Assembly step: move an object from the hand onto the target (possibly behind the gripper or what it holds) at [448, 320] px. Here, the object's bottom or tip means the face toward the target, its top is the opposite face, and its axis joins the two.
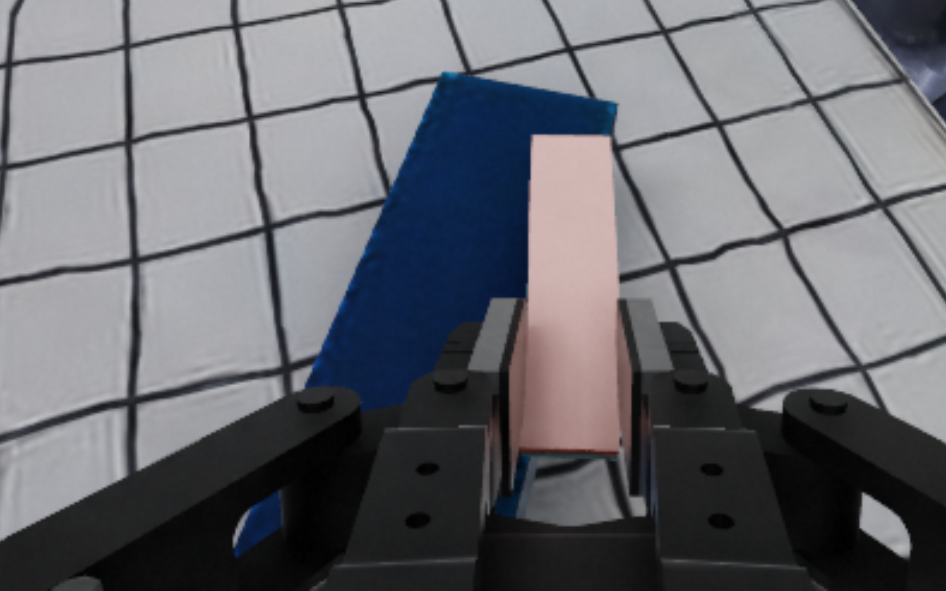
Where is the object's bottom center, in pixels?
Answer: (571, 287)

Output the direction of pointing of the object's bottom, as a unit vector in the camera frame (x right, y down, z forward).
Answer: [0.02, 0.45, 0.89]

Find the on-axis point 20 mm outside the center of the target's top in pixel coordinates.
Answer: (440, 279)

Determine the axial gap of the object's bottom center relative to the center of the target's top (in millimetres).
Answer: 15 mm

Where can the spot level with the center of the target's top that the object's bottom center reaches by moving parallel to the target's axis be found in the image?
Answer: (568, 317)

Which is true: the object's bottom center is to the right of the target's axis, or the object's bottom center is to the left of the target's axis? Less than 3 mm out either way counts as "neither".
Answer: Right

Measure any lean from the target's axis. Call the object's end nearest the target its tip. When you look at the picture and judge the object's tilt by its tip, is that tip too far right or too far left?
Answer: The tip is too far right.

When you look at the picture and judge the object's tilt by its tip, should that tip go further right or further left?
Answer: The tip should go further left.

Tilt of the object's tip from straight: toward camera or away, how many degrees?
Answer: Away, 8°

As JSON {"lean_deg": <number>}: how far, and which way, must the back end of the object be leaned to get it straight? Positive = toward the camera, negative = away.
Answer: {"lean_deg": -8}

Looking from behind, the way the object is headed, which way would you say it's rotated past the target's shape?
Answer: Counterclockwise.

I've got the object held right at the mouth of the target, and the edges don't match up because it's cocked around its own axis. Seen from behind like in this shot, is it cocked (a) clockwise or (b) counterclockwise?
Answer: b

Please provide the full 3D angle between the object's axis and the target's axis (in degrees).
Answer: 9 degrees
